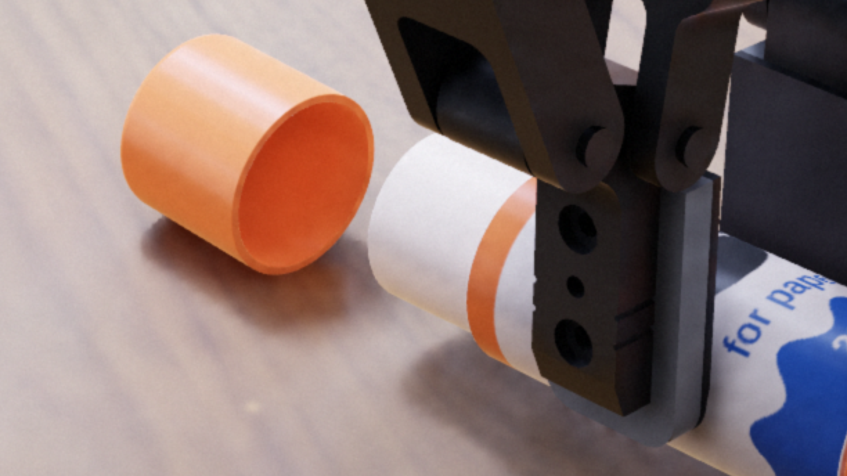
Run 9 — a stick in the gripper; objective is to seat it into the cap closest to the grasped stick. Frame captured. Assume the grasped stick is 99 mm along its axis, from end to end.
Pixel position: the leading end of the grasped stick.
[430, 213]

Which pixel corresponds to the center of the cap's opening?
[304, 185]

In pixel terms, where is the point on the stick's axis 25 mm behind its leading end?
[563, 276]

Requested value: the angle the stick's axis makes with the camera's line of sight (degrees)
52

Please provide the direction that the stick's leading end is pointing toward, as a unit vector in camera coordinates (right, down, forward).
[-0.70, -0.35, 0.63]

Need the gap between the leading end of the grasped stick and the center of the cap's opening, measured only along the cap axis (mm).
22.4

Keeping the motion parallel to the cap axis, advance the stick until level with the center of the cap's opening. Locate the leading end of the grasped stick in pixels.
[318, 151]

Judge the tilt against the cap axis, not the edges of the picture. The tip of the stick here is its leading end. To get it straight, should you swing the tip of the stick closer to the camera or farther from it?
closer

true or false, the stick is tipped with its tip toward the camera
false

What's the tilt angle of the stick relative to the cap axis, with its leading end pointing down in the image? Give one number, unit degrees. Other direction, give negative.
3

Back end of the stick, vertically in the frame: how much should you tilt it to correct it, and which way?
3°, down

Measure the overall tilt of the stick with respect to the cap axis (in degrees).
3
